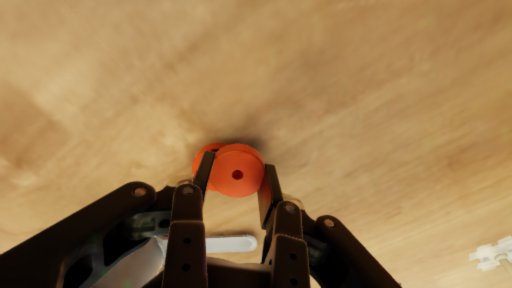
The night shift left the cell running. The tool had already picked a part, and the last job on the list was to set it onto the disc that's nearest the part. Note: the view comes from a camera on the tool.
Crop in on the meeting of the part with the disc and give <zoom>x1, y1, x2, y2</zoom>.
<zoom>190, 90, 330, 230</zoom>
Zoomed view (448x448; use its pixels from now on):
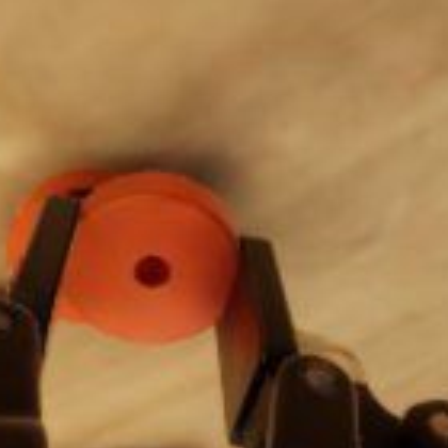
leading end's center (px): (153, 246)
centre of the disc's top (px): (89, 262)
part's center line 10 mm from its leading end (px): (151, 274)
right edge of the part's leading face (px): (237, 258)
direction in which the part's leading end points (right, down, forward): [-0.04, -0.45, 0.89]
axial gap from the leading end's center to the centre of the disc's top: 2.5 mm
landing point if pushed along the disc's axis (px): (153, 240)
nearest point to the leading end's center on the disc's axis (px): (87, 268)

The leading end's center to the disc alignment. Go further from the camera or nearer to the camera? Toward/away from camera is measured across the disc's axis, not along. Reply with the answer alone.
further

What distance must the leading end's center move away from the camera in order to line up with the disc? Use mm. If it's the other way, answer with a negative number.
8.0
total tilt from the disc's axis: 1°
